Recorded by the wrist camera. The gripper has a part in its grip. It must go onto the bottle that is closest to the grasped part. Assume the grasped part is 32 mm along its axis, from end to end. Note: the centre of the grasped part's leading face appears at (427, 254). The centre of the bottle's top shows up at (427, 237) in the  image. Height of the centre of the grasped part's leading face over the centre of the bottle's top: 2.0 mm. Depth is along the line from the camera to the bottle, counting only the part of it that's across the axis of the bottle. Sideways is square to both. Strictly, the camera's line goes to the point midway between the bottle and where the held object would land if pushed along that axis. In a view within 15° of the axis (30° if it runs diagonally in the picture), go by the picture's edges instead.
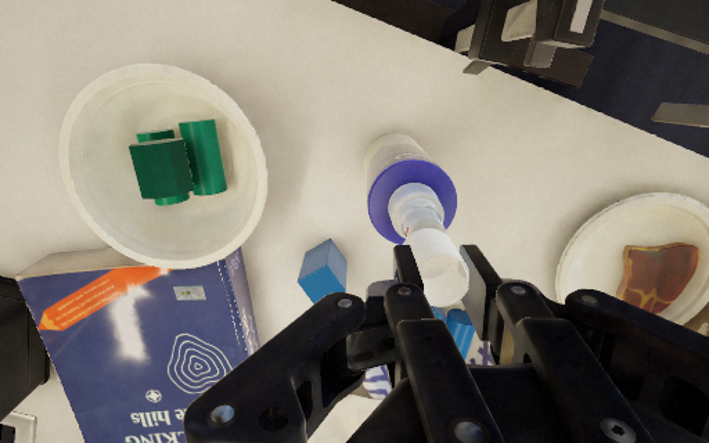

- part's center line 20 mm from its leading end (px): (436, 270)

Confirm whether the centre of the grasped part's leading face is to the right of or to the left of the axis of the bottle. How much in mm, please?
2.9 mm left

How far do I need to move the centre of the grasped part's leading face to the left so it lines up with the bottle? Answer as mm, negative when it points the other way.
-2.9

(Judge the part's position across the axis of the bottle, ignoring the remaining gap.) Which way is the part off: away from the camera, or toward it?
away

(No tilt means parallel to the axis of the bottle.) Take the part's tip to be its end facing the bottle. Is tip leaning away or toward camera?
away

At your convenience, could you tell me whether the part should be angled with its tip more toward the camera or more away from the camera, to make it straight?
Toward
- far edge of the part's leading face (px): (437, 278)
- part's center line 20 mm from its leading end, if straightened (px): (435, 274)
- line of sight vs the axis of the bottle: 23°
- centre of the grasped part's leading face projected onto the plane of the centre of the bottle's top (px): (426, 253)
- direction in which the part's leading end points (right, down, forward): [0.00, -0.23, 0.97]
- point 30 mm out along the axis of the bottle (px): (440, 266)
